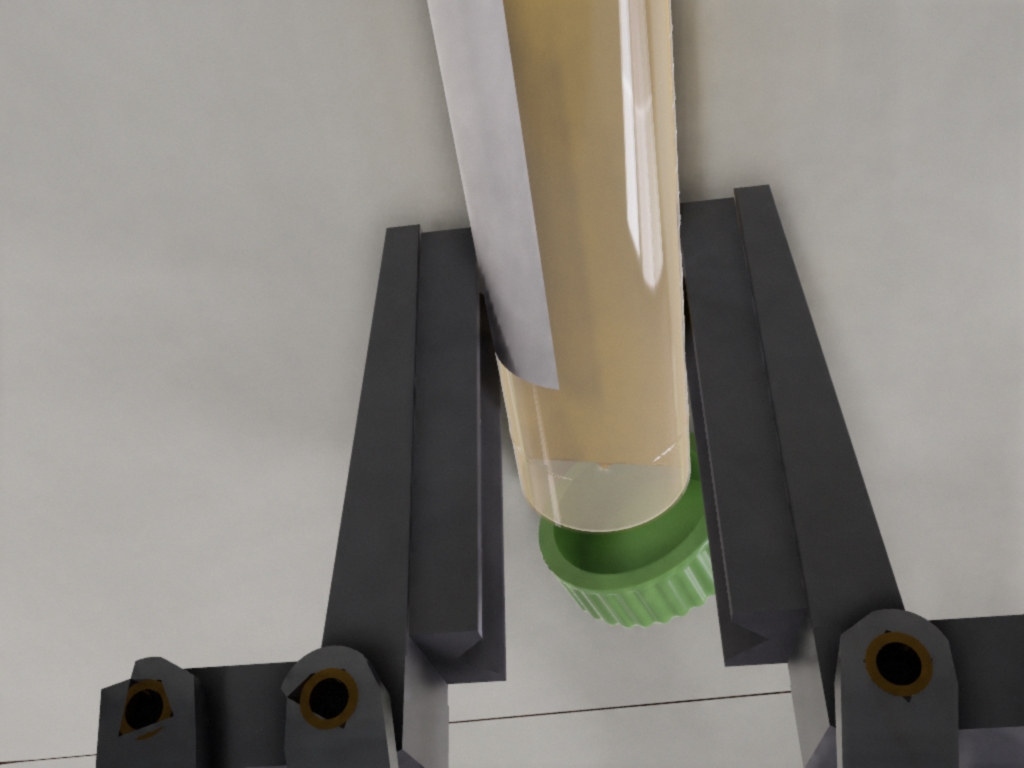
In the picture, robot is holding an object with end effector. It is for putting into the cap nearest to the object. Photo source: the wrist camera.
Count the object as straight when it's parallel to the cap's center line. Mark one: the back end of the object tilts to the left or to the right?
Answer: right

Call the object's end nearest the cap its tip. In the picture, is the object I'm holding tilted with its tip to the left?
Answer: Yes

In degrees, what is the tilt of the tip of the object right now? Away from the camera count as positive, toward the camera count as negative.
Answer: +7°

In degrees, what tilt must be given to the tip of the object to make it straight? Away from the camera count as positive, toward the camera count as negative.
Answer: -7°
